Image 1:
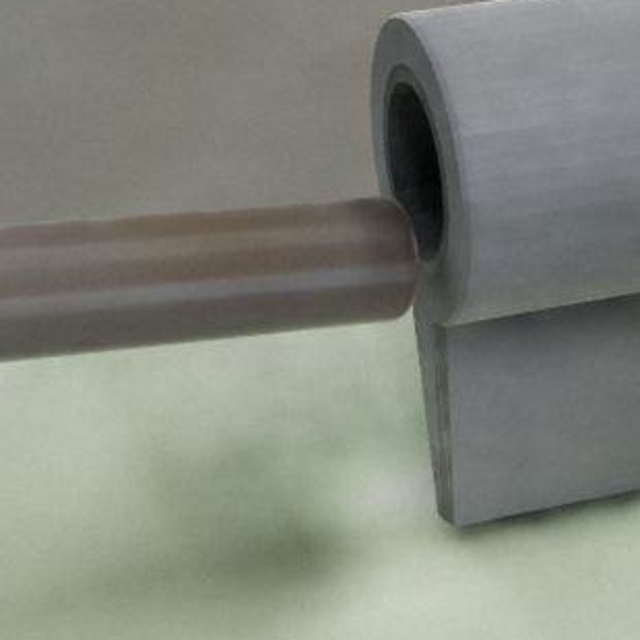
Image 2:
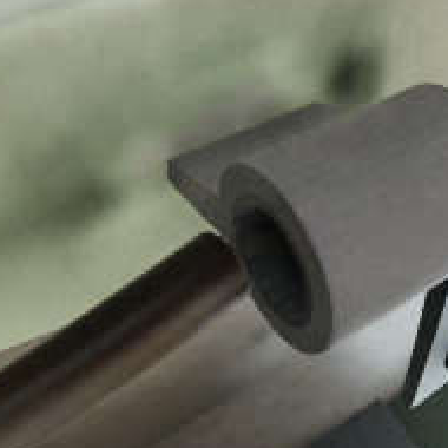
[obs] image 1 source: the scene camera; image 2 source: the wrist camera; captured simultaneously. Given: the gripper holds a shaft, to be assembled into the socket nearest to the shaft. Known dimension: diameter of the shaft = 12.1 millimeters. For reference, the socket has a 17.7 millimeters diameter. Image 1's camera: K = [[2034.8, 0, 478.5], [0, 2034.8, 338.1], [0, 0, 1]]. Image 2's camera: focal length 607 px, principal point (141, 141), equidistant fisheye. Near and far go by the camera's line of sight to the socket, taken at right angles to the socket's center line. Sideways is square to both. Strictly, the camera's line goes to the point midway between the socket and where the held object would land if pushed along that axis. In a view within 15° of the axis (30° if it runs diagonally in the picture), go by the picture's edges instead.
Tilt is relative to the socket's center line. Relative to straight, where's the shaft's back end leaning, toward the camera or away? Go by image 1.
It's leaning toward the camera.
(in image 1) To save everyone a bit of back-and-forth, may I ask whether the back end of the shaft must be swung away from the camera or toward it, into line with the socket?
Away
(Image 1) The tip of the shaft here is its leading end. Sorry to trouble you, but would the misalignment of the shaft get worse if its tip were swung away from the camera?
Yes
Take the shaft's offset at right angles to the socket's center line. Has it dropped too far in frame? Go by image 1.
Yes
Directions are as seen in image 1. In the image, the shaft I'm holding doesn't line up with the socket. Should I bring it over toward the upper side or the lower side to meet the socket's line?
upper
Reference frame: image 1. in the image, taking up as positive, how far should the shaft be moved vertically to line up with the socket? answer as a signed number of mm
+8 mm
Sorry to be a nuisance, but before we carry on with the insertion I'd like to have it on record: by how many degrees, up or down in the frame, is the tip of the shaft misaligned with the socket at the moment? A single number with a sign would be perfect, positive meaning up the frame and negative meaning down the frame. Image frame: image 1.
-4°
